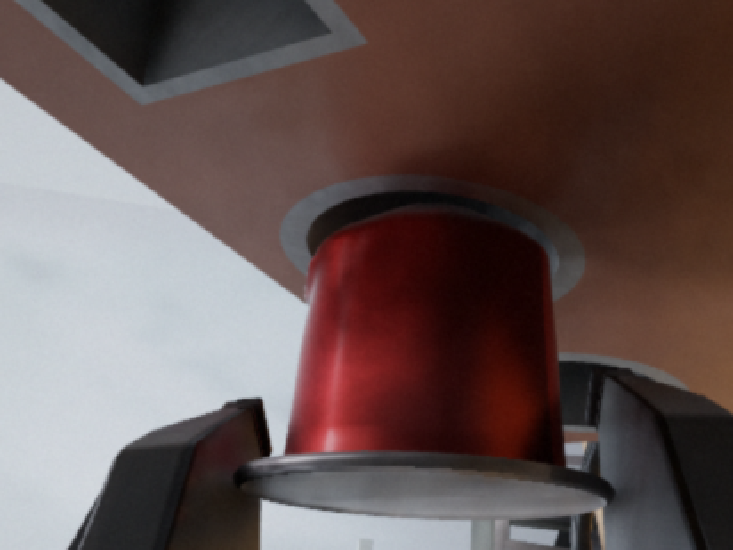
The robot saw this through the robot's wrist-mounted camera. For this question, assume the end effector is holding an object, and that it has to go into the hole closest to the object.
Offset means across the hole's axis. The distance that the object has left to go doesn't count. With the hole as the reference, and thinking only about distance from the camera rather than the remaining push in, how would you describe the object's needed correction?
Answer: Further from the camera

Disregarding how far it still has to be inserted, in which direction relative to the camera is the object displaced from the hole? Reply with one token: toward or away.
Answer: toward

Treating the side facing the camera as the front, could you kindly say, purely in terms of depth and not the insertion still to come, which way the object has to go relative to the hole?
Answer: Toward the back

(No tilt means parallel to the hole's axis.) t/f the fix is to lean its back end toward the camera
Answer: true

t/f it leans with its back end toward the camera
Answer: false

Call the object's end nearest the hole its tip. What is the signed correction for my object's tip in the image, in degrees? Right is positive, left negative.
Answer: 4°
